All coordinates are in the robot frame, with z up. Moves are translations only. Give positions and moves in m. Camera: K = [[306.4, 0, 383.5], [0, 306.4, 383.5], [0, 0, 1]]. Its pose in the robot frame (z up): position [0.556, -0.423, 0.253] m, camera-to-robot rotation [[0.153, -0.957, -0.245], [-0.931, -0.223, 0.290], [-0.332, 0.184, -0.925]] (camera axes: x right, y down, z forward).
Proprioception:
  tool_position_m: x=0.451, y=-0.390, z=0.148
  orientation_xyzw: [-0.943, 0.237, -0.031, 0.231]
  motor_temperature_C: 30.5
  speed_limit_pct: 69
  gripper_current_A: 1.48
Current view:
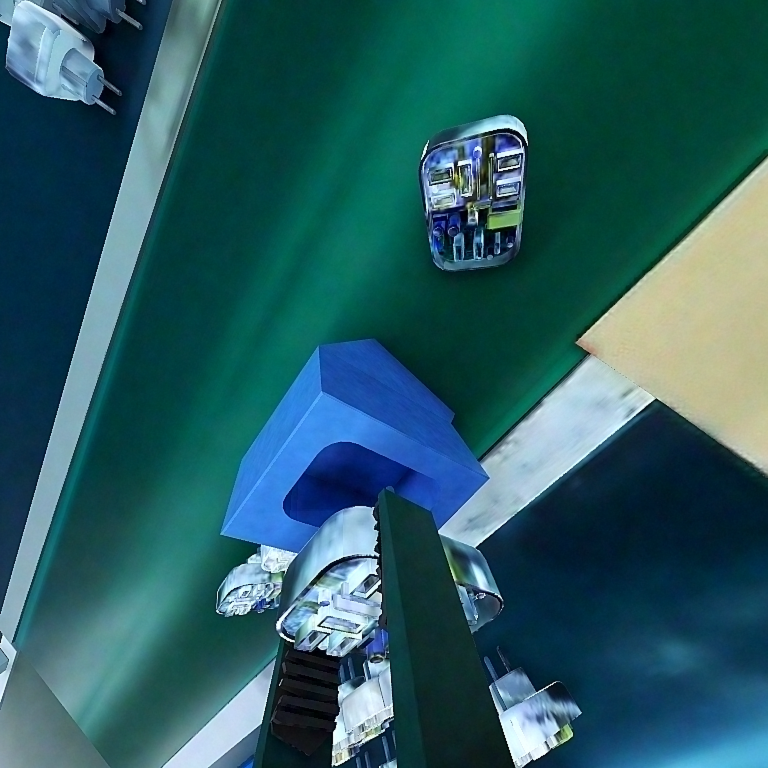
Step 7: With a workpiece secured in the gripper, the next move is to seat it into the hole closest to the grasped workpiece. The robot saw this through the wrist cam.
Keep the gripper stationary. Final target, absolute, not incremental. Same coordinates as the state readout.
x=0.451, y=-0.390, z=0.148
